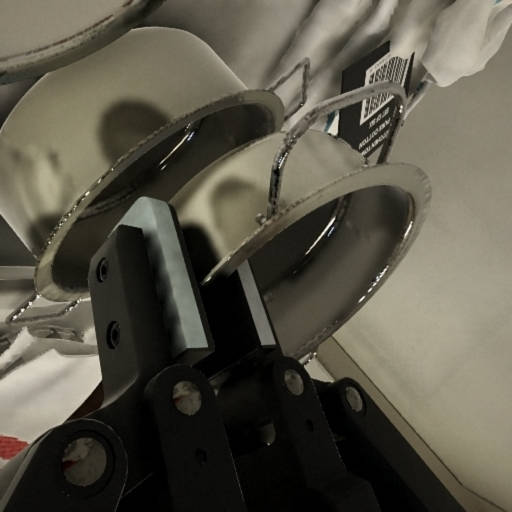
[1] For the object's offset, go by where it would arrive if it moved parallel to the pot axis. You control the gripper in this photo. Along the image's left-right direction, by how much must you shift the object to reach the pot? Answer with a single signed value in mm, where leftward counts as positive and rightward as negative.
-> +12 mm
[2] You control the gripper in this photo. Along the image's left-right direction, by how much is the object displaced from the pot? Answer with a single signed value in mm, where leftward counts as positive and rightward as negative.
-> -12 mm
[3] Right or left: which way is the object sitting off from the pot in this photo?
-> right
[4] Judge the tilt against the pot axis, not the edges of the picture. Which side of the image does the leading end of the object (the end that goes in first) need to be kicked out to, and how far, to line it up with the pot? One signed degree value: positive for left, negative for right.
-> 1.6°
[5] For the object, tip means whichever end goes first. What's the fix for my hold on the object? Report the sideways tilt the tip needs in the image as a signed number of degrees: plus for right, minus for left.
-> -1.6°
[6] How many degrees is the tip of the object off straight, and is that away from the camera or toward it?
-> 23.0°, away from the camera
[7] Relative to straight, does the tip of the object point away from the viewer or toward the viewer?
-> away
